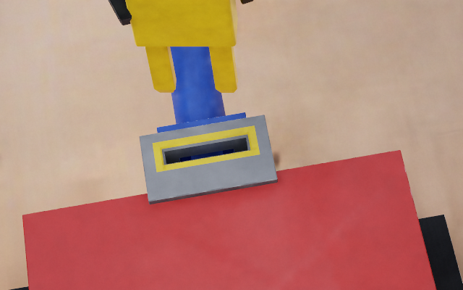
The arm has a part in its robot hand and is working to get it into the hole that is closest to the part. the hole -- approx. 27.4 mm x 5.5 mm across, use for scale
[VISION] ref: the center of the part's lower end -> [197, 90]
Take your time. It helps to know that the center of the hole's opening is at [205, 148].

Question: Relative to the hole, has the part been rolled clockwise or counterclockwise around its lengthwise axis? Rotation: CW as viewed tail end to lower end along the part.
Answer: clockwise
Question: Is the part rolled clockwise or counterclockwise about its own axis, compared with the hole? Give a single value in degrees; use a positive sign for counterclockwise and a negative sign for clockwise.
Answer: -11.7
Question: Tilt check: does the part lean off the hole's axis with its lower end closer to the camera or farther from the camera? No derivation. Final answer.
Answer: farther
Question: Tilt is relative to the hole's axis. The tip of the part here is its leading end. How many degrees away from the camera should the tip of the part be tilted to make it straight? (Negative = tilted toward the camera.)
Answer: -7.1°
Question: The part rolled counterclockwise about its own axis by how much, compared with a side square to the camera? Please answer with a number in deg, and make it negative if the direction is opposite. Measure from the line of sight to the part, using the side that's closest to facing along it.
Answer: -11.8
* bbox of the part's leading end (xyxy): [157, 87, 236, 94]
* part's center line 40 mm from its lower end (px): [184, 19]
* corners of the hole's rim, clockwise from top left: [161, 148], [247, 133], [250, 149], [163, 164]
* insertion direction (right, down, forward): [0.09, 0.60, 0.80]
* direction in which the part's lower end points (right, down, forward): [0.07, 0.49, 0.87]
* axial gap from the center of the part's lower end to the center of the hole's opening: 30 mm
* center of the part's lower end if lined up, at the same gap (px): [196, 91]
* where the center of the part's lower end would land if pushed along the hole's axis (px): [206, 147]
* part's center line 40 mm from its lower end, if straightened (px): [182, 6]
